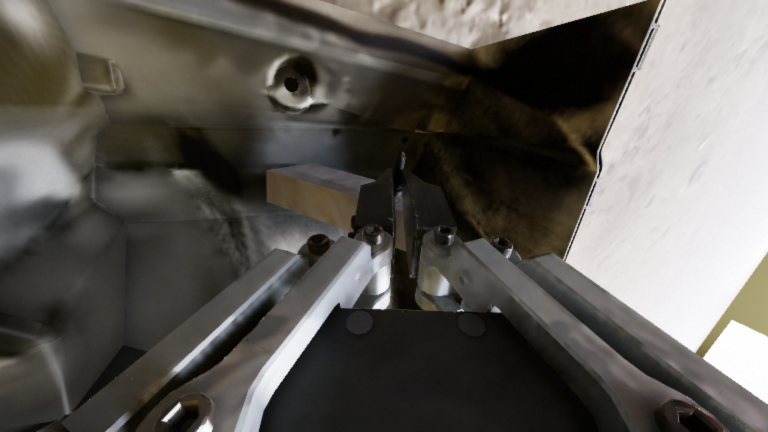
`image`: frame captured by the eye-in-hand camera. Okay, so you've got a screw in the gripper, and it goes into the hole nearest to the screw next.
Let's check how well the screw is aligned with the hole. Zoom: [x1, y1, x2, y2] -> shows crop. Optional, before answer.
[340, 130, 440, 230]
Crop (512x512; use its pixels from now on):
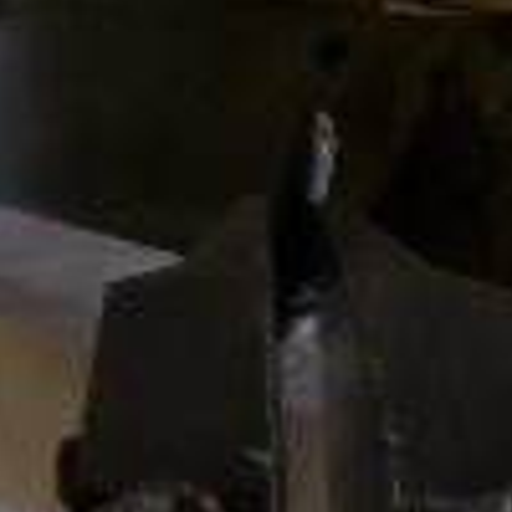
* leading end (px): (277, 326)
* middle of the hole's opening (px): (252, 351)
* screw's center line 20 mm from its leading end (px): (313, 129)
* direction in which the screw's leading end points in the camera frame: [-0.14, 0.85, 0.50]
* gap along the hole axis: 5.1 mm
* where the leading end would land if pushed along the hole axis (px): (269, 374)

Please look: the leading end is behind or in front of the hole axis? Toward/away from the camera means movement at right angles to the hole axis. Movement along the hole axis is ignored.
in front

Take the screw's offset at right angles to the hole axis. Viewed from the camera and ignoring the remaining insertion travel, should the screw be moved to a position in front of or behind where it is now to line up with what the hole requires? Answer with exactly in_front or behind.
behind

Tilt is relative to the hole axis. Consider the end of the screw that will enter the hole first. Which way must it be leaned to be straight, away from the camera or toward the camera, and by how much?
Toward the camera, 8.6°
